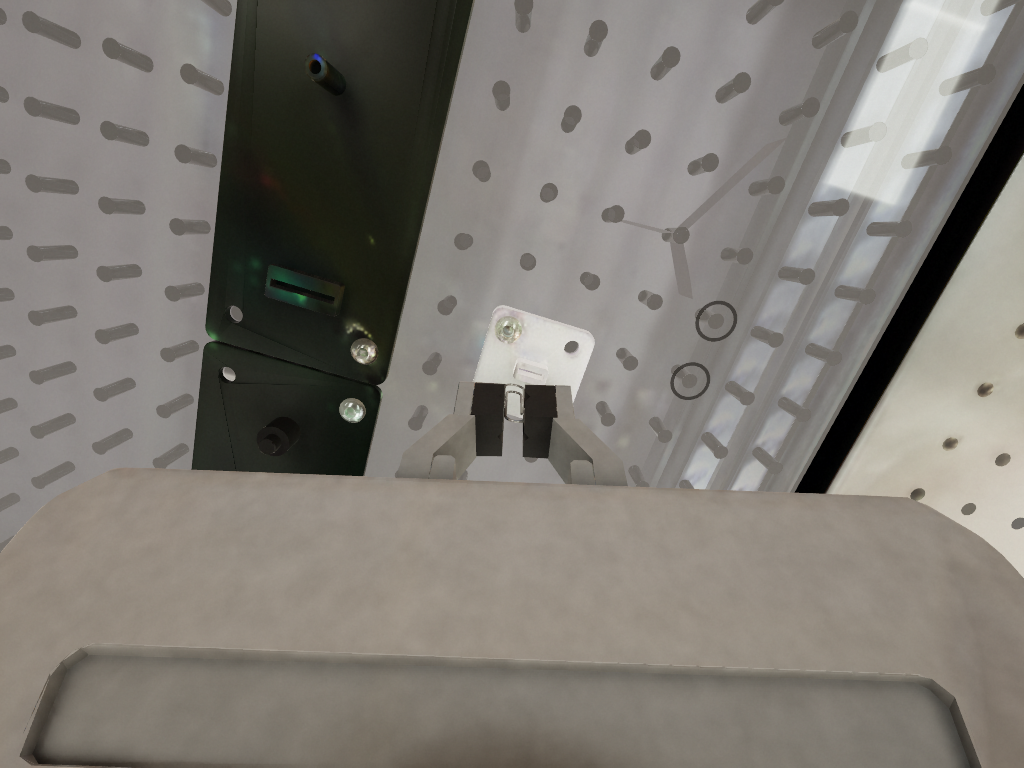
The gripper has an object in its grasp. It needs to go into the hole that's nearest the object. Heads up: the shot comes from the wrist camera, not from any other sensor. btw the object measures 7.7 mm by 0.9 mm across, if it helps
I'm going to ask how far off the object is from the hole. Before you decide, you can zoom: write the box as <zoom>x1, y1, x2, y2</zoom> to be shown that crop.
<zoom>460, 350, 560, 450</zoom>
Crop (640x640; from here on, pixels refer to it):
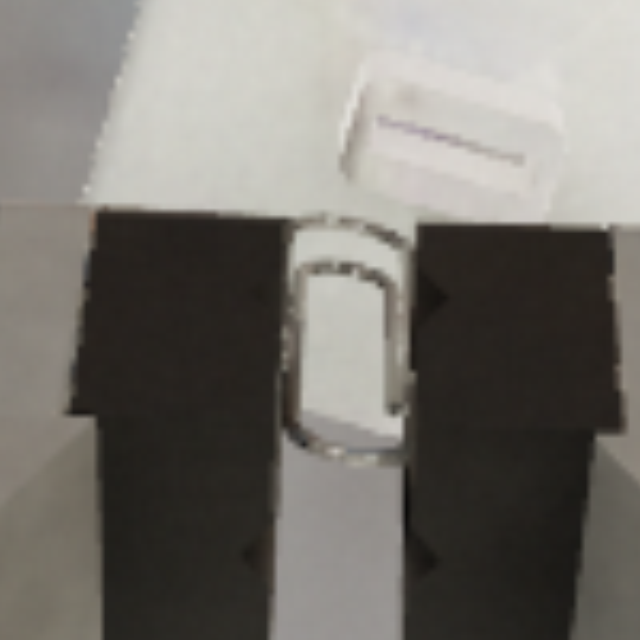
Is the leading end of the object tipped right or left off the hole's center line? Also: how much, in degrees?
0 deg
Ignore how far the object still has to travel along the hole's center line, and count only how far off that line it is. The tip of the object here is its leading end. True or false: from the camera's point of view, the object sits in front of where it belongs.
False
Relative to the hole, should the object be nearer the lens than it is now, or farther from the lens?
Nearer
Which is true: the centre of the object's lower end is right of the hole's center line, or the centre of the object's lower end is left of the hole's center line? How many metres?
Left, 0.0062 m
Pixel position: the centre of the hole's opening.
[453, 156]
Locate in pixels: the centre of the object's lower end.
[347, 221]
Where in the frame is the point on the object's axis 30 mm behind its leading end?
[342, 419]
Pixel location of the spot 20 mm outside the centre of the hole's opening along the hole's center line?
[464, 269]
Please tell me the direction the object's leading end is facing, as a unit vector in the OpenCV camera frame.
[0.01, -0.31, 0.95]
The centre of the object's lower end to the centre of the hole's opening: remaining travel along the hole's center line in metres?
0.0037 m
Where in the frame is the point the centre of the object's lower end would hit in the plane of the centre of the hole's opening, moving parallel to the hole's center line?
[347, 201]
